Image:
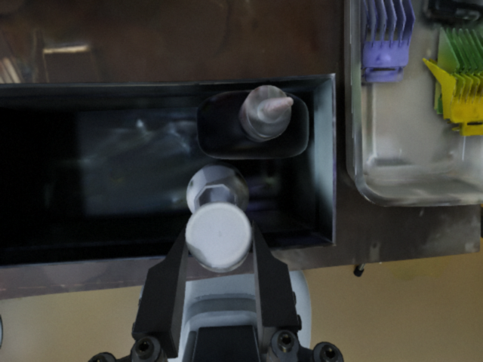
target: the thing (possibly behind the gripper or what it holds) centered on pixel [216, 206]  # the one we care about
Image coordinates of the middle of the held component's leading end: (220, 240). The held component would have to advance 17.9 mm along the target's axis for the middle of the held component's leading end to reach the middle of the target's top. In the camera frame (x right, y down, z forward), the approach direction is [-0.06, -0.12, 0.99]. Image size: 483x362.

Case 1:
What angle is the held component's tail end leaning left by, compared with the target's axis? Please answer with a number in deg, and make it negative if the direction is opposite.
0
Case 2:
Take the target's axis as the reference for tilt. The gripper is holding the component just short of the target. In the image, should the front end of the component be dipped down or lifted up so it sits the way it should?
up
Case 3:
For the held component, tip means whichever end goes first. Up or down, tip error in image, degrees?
Down 28°
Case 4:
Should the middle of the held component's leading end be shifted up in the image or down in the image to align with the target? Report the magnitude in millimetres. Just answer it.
Up, 14.6 mm
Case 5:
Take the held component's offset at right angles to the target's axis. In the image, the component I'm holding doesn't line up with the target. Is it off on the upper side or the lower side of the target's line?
lower
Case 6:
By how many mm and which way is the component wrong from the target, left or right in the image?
2.3 mm right
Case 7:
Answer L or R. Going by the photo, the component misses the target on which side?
R
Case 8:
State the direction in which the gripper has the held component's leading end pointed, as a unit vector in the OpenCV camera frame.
[-0.05, 0.36, 0.93]
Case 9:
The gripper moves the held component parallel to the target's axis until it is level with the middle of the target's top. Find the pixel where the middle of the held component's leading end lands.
(220, 231)
